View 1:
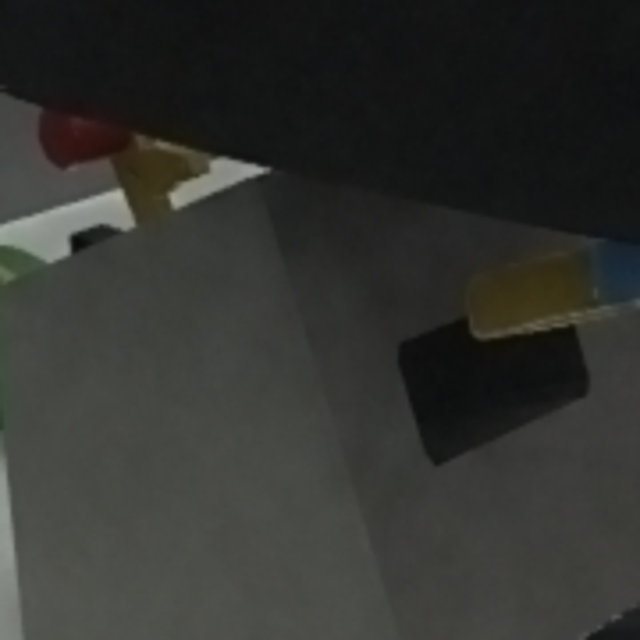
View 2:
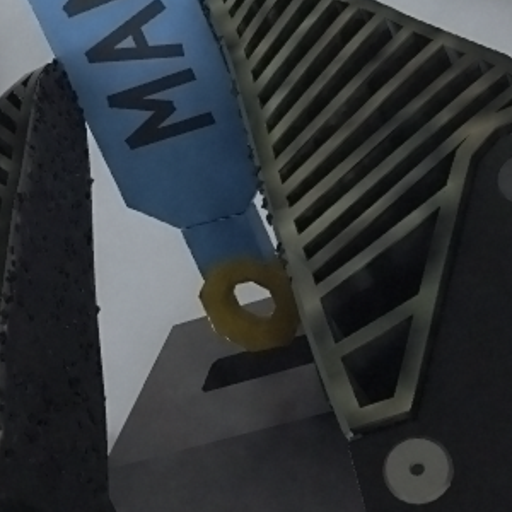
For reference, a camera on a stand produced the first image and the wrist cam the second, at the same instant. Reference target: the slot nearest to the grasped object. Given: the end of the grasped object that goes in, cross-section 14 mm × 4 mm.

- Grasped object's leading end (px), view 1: x=495, y=309
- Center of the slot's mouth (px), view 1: x=498, y=370
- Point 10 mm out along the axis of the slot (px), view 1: x=608, y=349
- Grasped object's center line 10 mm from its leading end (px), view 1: x=613, y=278
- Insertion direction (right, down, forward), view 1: [-0.49, 0.05, 0.87]
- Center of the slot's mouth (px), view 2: x=268, y=359
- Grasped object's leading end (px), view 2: x=274, y=342
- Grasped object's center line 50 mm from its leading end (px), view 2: x=120, y=4
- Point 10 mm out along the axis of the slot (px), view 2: x=241, y=299
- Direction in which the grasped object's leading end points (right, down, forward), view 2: [0.39, 0.88, 0.28]
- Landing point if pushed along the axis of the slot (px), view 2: x=286, y=370
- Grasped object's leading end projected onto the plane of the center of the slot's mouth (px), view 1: x=449, y=321
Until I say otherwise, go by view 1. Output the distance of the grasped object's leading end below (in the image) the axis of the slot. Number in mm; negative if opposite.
-4
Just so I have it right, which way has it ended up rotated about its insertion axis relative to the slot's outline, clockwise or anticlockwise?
Clockwise
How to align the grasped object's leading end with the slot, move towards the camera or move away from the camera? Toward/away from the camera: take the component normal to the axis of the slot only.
Away
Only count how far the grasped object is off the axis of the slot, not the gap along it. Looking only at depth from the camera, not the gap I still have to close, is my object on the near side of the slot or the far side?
It's on the near side.
